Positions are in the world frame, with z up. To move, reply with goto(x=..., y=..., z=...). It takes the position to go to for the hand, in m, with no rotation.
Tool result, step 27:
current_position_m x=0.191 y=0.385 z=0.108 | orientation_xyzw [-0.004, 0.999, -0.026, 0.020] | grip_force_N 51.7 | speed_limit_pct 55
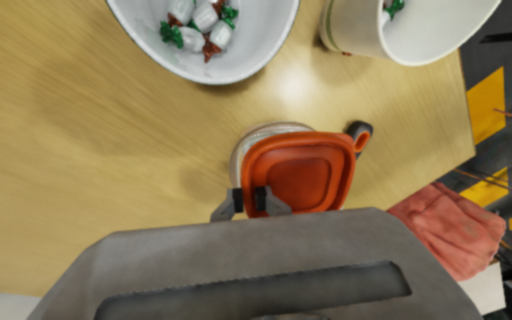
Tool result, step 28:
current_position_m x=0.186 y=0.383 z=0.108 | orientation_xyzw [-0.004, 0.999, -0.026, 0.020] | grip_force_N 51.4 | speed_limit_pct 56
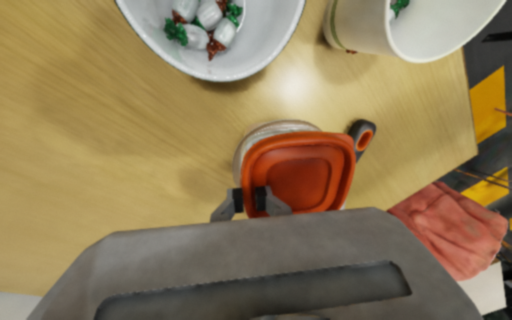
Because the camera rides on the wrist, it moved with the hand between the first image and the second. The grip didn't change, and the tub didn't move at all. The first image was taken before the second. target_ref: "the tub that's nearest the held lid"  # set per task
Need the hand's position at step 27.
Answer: x=0.191 y=0.385 z=0.108
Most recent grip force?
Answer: 51.4 N
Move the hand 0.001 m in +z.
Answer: goto(x=0.186, y=0.383, z=0.109)
